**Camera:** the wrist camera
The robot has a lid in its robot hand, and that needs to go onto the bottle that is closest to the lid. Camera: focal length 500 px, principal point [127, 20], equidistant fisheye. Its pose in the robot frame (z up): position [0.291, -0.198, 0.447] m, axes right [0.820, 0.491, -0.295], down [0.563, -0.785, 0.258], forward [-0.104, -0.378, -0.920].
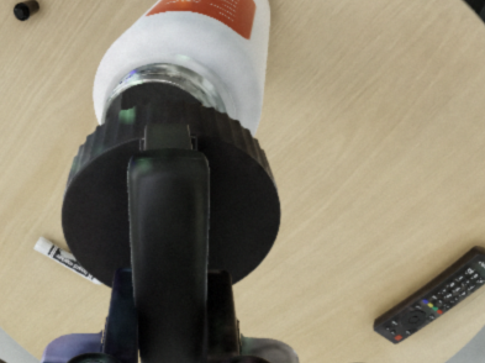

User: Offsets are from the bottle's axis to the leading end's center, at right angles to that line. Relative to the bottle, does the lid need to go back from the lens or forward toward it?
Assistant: Back from the lens, 18.4 mm.

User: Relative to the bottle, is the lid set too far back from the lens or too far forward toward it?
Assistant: Too far forward toward the lens, 18.4 mm.

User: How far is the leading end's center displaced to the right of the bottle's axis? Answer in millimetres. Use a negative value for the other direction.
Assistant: 13.1

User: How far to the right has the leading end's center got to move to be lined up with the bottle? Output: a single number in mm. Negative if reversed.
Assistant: -13.1

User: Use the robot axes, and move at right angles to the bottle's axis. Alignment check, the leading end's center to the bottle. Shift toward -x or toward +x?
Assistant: -x

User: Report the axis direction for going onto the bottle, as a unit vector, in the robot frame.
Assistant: [0.00, 0.00, -1.00]

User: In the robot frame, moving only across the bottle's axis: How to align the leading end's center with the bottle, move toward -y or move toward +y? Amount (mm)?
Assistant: 20.6 mm -y

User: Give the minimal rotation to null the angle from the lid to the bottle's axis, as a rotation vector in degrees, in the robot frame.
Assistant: [7, -11, 0]

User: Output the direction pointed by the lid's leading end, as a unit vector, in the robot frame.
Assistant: [-0.20, -0.12, -0.97]
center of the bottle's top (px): [158, 135]
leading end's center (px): [169, 190]
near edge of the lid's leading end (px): [209, 104]
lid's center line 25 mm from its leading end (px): [170, 237]
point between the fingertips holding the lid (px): [172, 298]
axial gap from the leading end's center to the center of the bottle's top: 59.7 mm
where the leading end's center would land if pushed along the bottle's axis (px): [199, 115]
